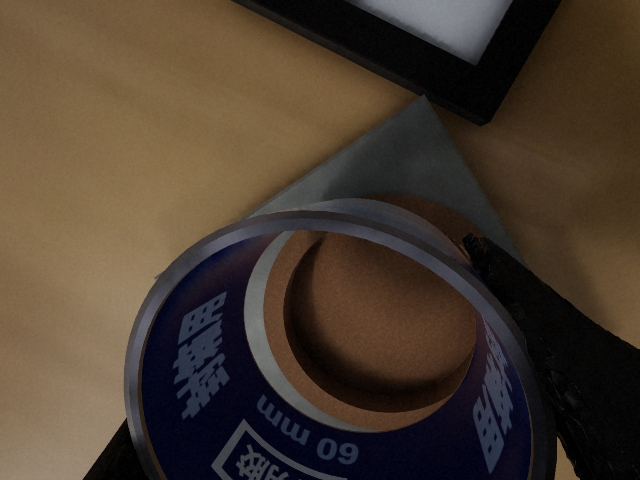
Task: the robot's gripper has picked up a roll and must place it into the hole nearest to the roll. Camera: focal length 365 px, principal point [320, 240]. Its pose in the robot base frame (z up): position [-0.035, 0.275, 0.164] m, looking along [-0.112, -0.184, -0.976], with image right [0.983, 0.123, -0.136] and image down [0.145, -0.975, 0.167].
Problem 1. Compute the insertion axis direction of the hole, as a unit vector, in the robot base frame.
[0.00, 0.00, -1.00]
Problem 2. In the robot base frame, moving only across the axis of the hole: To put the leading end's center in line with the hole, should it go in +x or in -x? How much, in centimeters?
+x, 1.30 cm
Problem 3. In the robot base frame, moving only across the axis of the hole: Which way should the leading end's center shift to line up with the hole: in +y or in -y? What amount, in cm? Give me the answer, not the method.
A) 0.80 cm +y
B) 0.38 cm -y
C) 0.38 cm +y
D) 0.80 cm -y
D
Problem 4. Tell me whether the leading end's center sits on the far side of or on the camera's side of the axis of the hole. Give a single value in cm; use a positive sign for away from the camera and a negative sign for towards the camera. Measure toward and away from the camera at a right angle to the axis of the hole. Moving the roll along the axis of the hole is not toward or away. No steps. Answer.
-0.97
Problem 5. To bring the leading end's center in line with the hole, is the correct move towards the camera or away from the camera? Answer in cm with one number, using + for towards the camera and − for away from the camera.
-0.97
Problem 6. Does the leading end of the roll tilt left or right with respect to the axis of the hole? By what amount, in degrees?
right, 5°
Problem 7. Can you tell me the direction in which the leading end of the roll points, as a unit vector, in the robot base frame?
[0.10, 0.00, -1.00]
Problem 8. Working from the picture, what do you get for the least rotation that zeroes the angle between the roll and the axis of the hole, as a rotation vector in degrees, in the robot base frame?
[0, 5, 0]
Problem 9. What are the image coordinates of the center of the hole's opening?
[384, 319]
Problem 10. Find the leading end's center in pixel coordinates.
[351, 325]
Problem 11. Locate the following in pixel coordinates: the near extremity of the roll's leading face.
[351, 198]
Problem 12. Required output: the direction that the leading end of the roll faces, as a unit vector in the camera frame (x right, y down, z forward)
[0.23, -0.15, 0.96]
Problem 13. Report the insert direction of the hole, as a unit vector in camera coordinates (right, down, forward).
[0.14, -0.17, 0.98]
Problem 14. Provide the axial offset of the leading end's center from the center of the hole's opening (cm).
3.10 cm
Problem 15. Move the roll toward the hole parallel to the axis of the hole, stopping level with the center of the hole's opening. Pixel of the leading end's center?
[355, 295]
